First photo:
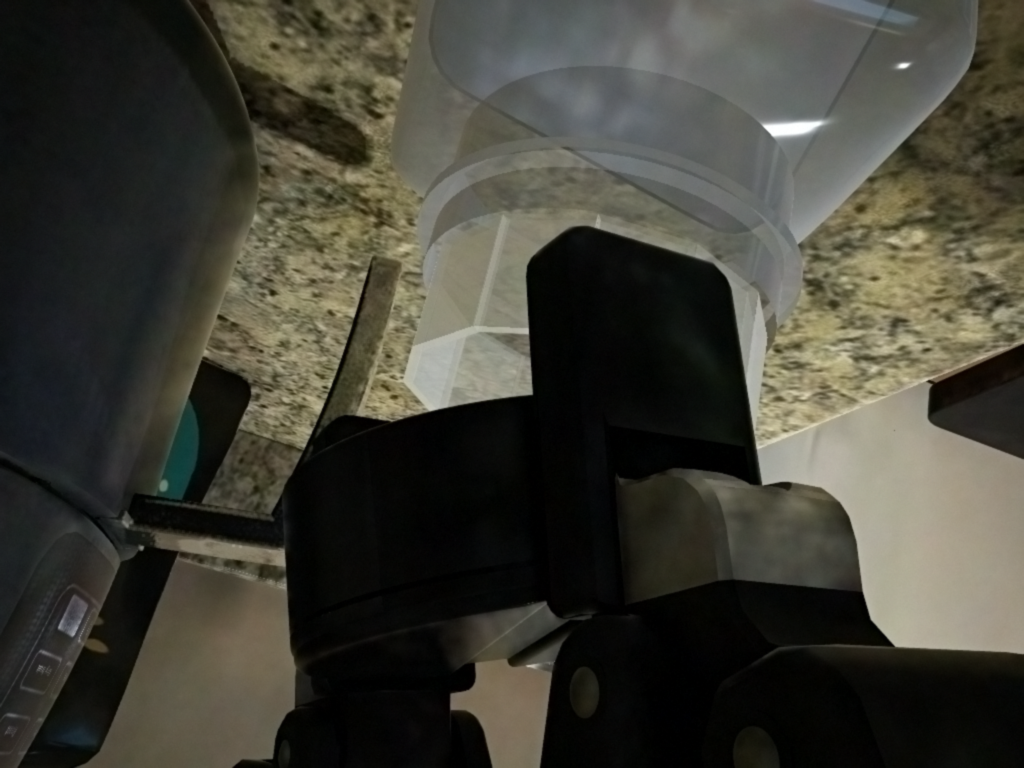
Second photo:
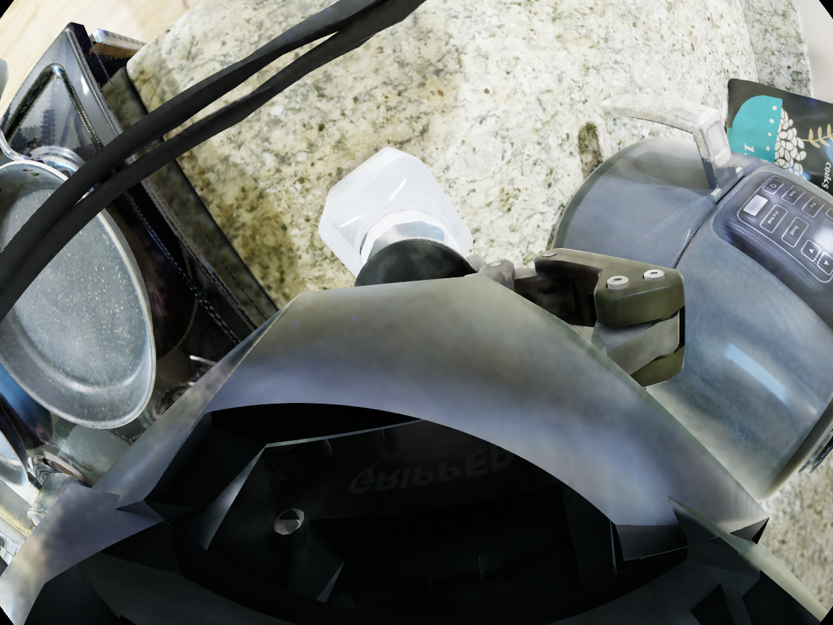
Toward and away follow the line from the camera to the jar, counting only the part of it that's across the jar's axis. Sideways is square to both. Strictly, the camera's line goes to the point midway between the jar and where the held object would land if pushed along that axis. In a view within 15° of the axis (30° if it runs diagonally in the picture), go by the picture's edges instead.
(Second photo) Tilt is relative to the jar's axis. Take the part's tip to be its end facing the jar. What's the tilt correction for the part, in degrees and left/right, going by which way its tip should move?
8° left
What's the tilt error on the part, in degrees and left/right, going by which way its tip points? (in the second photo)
8° right
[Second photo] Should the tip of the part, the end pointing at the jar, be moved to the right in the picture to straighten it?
No
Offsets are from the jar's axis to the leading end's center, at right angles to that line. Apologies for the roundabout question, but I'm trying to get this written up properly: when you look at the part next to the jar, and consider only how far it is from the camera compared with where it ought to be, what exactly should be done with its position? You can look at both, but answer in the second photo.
Move it closer to the camera
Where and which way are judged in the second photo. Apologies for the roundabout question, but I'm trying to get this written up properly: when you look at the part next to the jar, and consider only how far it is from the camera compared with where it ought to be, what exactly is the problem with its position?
It's too far from the camera
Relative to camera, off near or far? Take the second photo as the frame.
Far
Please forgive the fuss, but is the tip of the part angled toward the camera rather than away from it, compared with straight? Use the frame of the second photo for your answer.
No
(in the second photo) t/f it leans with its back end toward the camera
true
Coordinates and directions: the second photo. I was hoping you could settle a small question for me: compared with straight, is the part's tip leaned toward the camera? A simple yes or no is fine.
No
